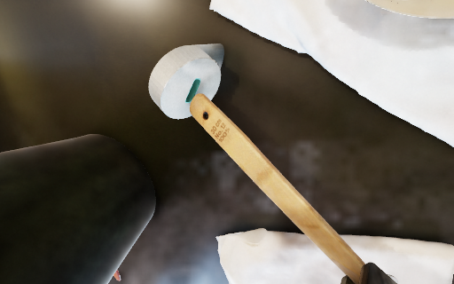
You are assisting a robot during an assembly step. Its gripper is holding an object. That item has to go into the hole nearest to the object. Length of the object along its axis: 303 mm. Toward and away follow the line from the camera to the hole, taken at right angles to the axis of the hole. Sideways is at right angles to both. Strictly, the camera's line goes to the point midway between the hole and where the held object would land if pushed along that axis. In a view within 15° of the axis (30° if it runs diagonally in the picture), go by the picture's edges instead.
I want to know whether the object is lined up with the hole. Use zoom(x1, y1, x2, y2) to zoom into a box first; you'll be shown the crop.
zoom(170, 60, 280, 170)
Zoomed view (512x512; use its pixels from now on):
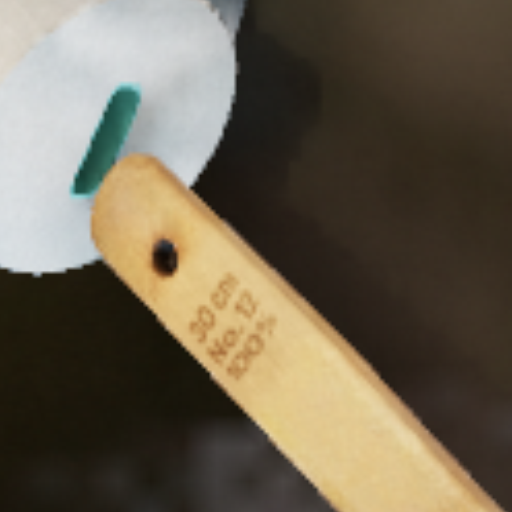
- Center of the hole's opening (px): (106,142)
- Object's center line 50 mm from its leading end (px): (282,365)
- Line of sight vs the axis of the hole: 53°
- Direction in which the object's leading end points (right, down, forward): [-0.64, -0.67, 0.37]
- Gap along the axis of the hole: 2.1 mm
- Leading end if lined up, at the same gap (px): (113,149)
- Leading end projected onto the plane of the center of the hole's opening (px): (105,181)
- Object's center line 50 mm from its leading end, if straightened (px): (281,361)
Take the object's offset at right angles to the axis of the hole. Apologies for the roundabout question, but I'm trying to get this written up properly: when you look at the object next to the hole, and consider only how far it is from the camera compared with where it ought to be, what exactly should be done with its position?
Move it closer to the camera
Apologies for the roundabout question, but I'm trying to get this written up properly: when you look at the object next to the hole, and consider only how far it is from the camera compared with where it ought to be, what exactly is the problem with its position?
It's too far from the camera
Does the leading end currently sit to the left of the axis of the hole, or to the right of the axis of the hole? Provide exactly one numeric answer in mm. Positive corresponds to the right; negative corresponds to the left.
-5.3
